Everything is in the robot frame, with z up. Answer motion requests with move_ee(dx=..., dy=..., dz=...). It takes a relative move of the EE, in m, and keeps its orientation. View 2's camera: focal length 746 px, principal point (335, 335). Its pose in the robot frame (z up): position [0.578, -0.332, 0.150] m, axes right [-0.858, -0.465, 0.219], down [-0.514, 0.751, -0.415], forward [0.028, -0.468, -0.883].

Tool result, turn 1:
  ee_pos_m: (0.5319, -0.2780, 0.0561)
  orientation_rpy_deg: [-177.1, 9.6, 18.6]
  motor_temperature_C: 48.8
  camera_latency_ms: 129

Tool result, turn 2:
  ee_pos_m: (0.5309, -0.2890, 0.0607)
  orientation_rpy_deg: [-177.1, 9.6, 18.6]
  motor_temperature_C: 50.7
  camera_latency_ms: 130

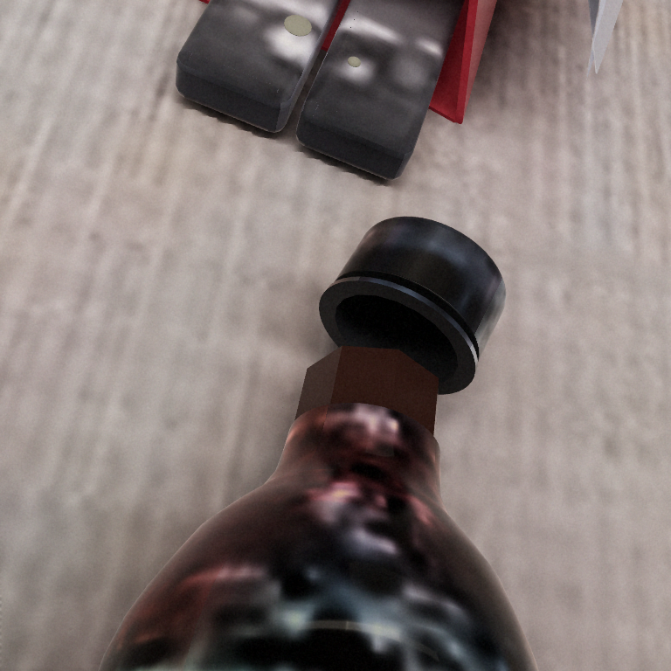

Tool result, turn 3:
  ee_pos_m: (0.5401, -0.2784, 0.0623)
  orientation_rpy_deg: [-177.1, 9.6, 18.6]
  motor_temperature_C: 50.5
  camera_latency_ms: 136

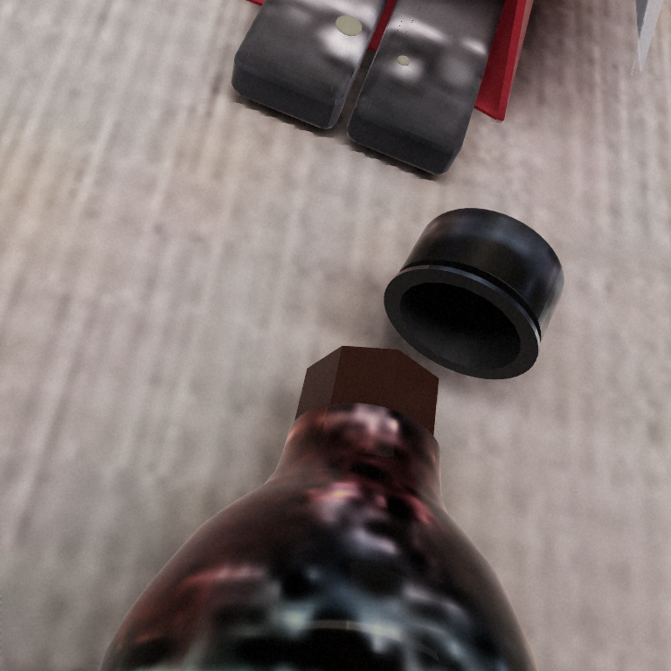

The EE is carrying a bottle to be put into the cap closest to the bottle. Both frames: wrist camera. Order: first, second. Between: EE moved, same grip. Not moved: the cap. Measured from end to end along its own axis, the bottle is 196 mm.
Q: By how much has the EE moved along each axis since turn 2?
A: (0.0092, 0.0106, 0.0016)
